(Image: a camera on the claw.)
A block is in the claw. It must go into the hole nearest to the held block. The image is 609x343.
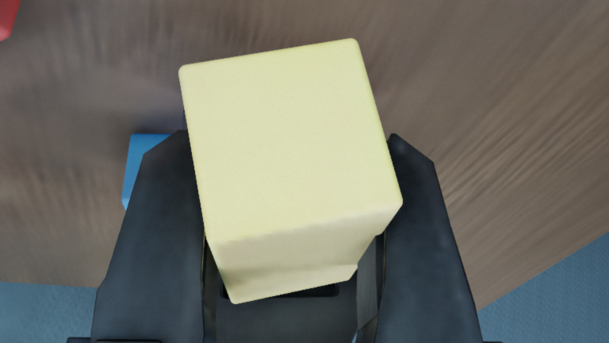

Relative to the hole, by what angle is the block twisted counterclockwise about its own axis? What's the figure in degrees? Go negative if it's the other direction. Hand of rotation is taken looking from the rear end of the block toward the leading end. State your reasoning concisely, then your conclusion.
Across its leading end, its midline runs from x=220, y=245 to x=337, y=222
Matched to the hole, that would run from x=219, y=234 to x=338, y=233
So it's rolled about 11° counterclockwise
Answer: 11

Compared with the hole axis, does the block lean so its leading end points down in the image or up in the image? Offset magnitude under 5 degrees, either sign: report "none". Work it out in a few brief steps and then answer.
Leading end at x=279, y=233
50 mm back along its center line: x=285, y=159
If it were straight, that would be at x=283, y=202
The difference has a component of 42.7 px up in the image
At about 5.91 px/mm, that's 42.7 / 5.91 = 7.2 mm
Its rear end leans asin(7.2 / 50) = 8° that way, so its leading end points down in the image
Answer: down

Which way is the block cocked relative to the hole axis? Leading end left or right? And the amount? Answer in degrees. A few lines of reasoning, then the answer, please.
Leading end at x=279, y=233
50 mm back along its center line: x=285, y=159
If it were straight, that would be at x=283, y=202
The difference has a component of 1.8 px right
At about 6.02 px/mm, that's 1.8 / 6.02 = 0.3 mm
Its rear end leans asin(0.3 / 50) = 0° that way
Answer: 0 degrees
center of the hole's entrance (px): x=279, y=237
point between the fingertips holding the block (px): x=290, y=173
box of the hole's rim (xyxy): [219, 178, 339, 299]
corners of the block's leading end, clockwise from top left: x=210, y=189, x=324, y=167, x=351, y=280, x=231, y=305
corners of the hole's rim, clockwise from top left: x=220, y=180, x=335, y=178, x=339, y=296, x=219, y=299
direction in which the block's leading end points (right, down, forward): [-0.06, 0.34, 0.94]
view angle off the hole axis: 6 degrees

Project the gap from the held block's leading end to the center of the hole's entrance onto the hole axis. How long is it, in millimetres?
Hard to tell from nearly end-on: roughly 0 to 12 mm. A look from the side would help.
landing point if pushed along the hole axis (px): x=279, y=236
